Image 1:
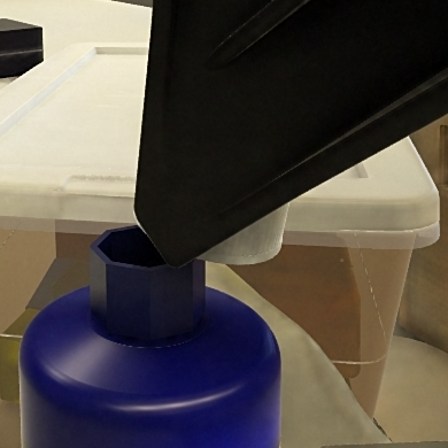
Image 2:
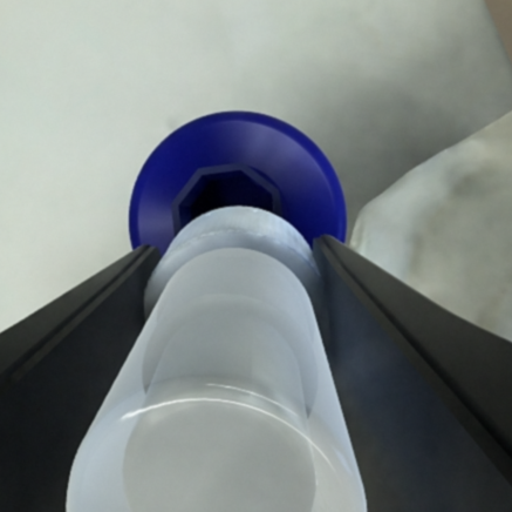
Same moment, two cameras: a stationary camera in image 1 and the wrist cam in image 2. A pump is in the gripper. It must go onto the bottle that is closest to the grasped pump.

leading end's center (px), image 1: (206, 226)
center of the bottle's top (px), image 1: (147, 245)
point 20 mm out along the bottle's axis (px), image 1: (145, 144)
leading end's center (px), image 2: (239, 284)
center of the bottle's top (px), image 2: (227, 219)
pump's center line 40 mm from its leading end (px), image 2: (222, 433)
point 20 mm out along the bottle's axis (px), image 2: (214, 220)
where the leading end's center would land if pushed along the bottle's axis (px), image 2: (241, 280)
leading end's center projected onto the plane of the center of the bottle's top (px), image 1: (206, 252)
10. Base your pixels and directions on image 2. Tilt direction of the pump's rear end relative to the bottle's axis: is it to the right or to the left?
right
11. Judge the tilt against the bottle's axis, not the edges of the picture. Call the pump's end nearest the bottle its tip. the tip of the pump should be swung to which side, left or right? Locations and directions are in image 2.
right
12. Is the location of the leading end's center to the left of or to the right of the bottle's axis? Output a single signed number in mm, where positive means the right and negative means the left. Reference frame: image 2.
3
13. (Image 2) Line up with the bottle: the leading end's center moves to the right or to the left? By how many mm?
left, 3 mm
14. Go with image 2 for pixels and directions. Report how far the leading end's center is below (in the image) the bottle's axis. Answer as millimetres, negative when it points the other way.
11
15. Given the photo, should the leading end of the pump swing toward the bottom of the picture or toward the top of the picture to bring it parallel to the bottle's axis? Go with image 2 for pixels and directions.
down
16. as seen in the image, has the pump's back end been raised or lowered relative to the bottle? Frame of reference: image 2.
it's been lowered.
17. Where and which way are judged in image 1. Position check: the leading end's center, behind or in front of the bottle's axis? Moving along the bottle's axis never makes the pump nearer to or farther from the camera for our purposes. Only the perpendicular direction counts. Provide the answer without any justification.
in front
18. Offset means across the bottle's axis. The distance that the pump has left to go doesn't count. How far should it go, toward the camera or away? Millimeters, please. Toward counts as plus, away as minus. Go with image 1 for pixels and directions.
-2 mm
